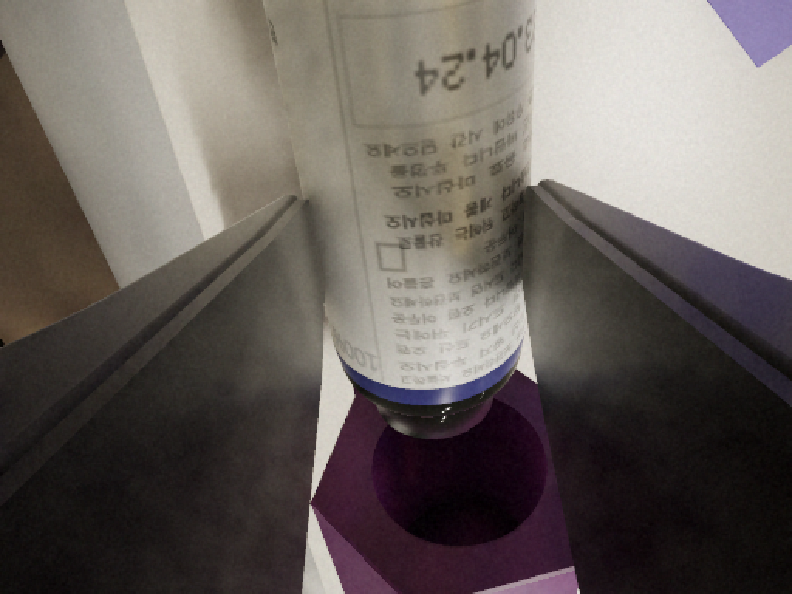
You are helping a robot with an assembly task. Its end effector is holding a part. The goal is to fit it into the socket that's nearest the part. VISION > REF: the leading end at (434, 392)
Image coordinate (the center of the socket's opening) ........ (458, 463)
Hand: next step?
Tilt the part's back end 6° closer to the camera, pivoting on its leading end. Move the part 2 mm right and 2 mm closer to the camera. Then push it straight in.
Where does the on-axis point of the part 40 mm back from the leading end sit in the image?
(410, 124)
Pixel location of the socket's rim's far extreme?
(451, 392)
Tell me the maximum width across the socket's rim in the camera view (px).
175 px
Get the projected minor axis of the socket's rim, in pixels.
154 px
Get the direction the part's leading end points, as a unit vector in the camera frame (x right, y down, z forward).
[0.09, 0.76, 0.65]
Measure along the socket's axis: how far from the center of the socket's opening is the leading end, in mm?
16 mm
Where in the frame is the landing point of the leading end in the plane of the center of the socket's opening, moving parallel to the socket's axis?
(440, 455)
